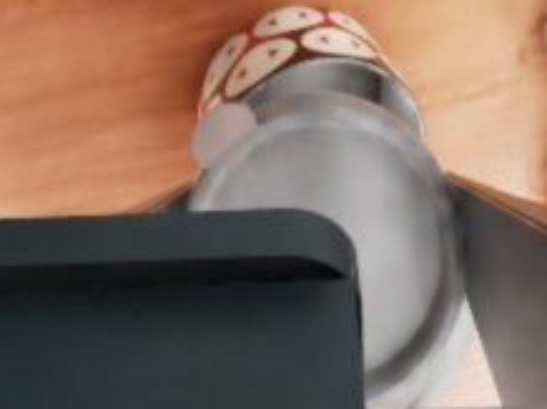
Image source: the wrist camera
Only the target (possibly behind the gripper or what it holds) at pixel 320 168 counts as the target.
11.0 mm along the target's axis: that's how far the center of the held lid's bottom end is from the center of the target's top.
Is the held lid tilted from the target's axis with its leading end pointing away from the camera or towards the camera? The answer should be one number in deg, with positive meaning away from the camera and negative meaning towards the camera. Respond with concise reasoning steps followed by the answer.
Leading end at (321, 231)
10 mm back along its center line: (321, 263)
If it were straight, that would be at (332, 270)
The difference has a component of 9.0 px towards the camera
At about 3.81 px/mm, that's 9.0 / 3.81 = 2.4 mm
Its tail end leans asin(2.4 / 10) = 14° that way, so its leading end points away from the camera
So: 14
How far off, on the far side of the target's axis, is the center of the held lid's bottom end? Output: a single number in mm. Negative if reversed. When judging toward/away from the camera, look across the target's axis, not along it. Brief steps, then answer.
Leading end at (321, 231), target at (320, 168)
Gap along the axis ≈ 11.0 mm
Pushed straight on, it lands at (310, 195)
Its miss has a component of 19.7 px away from the camera
Scale that way ≈ 3.31 px/mm
Offset = 19.7 / 3.31 = 6.0 mm
So: 6.0
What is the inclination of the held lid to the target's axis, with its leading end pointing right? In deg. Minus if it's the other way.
11
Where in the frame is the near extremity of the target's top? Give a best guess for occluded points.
(287, 64)
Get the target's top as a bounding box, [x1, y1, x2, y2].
[199, 56, 428, 279]
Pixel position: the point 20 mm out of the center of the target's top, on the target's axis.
(343, 235)
